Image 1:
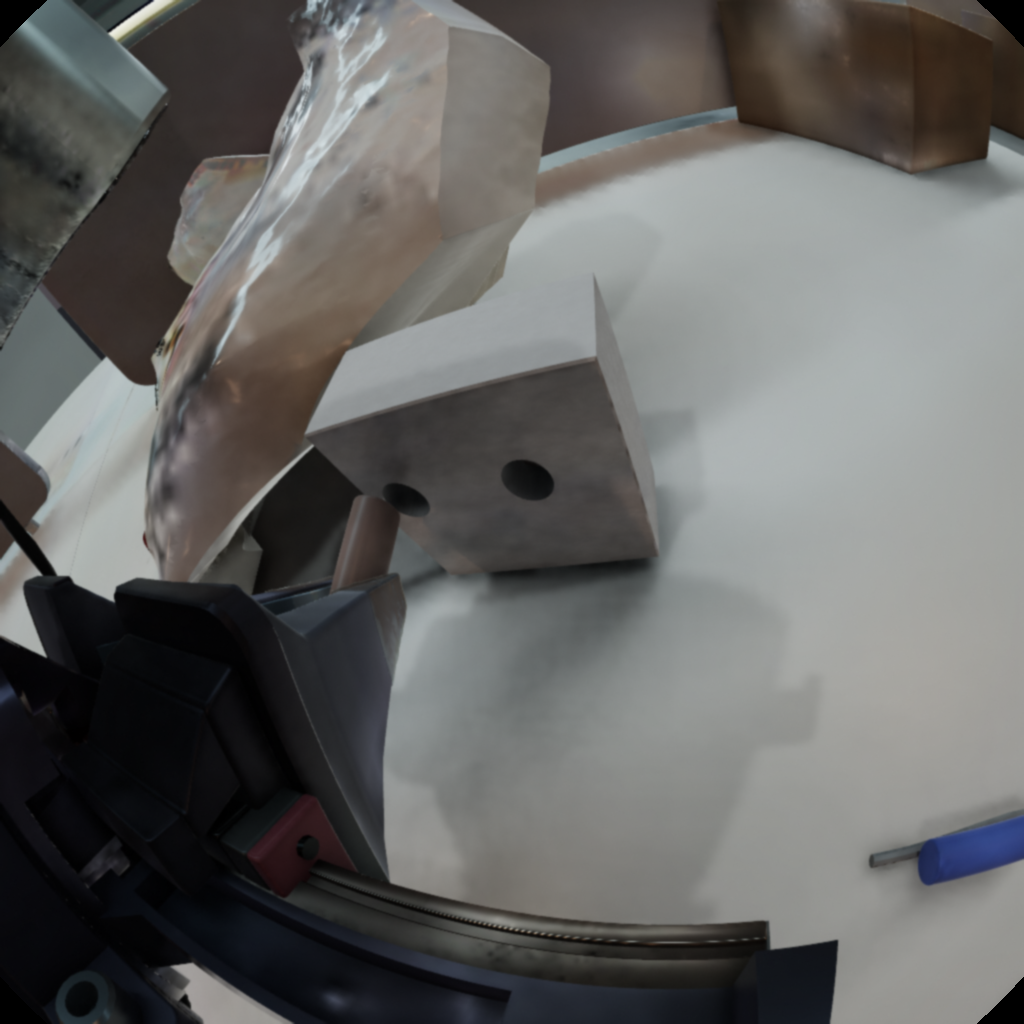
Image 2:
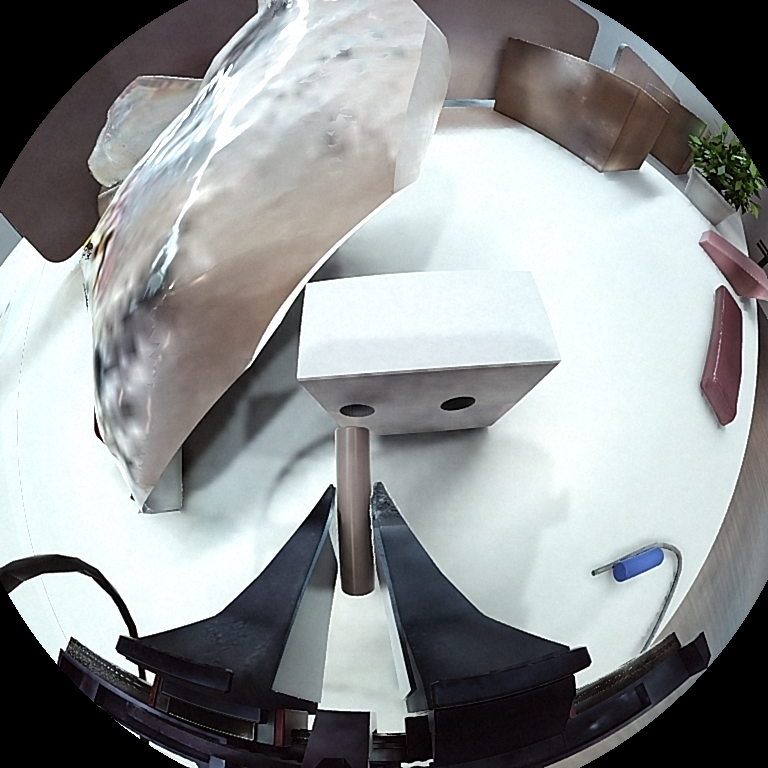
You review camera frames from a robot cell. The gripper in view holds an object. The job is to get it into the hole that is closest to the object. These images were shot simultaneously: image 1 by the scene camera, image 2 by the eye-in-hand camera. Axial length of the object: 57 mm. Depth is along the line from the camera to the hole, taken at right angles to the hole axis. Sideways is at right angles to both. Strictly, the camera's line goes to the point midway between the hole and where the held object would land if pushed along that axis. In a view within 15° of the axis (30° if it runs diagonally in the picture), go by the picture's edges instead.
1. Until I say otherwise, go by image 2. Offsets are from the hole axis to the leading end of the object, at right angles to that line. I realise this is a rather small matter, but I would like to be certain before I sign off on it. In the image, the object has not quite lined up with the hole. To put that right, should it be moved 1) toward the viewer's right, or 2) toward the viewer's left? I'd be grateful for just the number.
1
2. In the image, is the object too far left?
Yes
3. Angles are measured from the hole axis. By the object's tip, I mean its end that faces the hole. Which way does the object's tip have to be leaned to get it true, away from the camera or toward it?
Away
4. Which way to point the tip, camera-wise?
Away from the camera.
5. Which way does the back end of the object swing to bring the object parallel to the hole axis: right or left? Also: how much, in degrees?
0°
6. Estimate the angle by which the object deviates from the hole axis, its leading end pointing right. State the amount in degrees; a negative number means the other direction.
0
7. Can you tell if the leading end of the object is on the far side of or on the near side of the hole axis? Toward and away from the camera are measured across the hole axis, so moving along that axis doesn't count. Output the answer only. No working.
near side
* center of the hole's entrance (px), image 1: [406, 500]
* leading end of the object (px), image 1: [377, 508]
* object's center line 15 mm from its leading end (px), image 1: [365, 557]
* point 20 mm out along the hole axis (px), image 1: [391, 559]
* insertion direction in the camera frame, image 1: [0.11, -0.84, 0.53]
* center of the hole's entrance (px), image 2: [357, 411]
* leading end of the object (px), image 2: [352, 429]
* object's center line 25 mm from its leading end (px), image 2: [354, 500]
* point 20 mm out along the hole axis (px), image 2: [358, 461]
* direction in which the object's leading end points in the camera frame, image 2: [-0.04, -0.96, 0.29]
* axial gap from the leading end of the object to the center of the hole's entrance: 10 mm
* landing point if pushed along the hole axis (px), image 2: [352, 403]
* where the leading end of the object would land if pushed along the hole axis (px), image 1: [386, 480]
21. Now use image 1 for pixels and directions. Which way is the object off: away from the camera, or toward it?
toward
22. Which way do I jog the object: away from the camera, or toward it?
away
